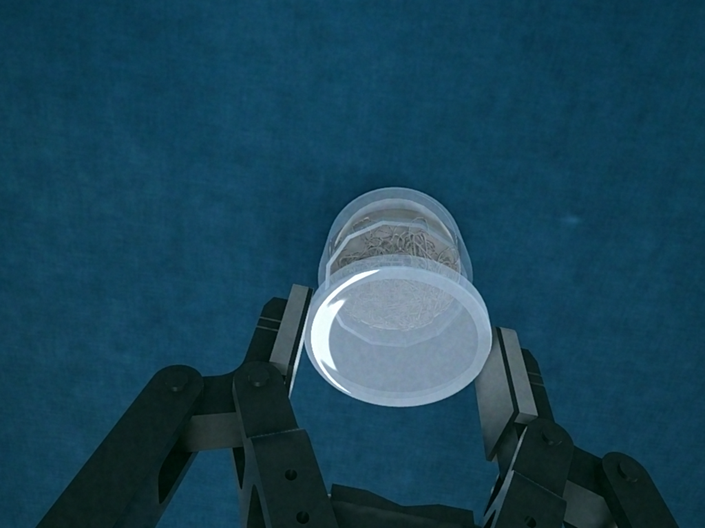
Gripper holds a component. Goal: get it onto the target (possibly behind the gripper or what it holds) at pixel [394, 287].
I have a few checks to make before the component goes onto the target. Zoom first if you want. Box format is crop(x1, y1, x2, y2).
crop(220, 180, 520, 480)
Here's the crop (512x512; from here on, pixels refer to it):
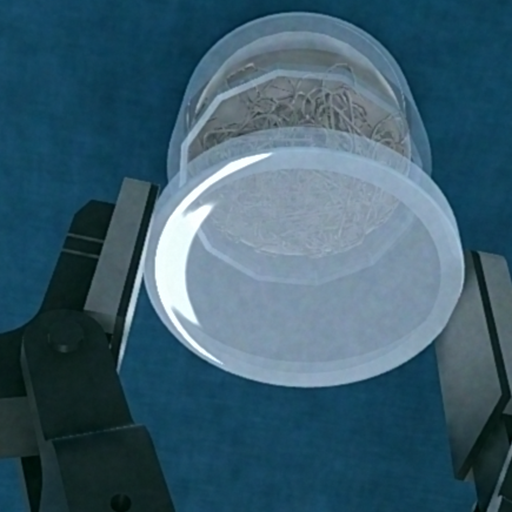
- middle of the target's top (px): (298, 183)
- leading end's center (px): (301, 255)
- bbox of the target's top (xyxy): [178, 70, 420, 284]
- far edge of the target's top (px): (301, 286)
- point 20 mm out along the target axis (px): (299, 229)
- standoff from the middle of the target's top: 25.6 mm
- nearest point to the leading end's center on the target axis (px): (300, 244)
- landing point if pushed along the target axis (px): (299, 194)
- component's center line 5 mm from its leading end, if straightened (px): (301, 269)

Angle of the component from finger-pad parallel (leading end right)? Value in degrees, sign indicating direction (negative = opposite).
-0.3

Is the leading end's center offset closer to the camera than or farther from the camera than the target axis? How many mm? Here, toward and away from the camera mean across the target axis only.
farther, 2.6 mm

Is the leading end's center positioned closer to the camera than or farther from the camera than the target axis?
farther

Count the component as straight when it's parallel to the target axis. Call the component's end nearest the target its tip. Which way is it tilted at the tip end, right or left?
right

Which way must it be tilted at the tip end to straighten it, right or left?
left

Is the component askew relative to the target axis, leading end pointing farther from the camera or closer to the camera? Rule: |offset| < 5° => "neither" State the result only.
closer

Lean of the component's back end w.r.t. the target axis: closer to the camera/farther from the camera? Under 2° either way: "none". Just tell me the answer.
farther
